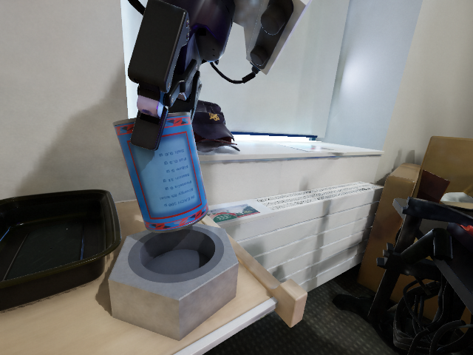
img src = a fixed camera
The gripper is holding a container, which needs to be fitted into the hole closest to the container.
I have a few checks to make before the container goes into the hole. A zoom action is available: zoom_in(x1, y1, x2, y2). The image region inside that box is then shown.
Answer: zoom_in(60, 100, 290, 330)
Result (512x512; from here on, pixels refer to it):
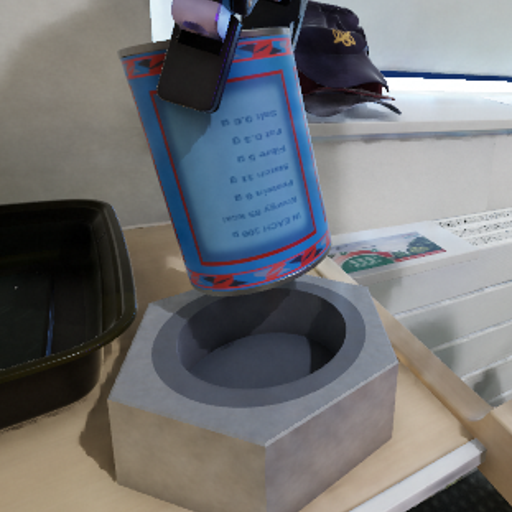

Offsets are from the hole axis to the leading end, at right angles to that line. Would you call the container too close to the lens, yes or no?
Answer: No

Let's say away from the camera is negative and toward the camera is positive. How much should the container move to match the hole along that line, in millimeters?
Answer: +28 mm

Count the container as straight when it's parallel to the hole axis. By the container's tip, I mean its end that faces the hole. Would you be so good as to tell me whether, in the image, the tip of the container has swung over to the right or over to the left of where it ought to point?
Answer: It has swung 12° over to the right.

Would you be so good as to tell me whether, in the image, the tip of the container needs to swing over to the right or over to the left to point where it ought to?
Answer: It needs to swing 12° over to the left.
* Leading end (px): [263, 258]
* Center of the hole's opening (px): [265, 329]
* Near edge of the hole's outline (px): [265, 387]
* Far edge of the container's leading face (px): [264, 233]
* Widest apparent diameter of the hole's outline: 171 px
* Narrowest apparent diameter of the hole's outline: 99 px
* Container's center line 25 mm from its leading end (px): [252, 214]
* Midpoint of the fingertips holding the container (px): [215, 134]
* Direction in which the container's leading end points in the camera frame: [0.15, 0.95, 0.28]
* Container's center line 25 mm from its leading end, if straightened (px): [263, 214]
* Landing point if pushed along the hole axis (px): [263, 299]
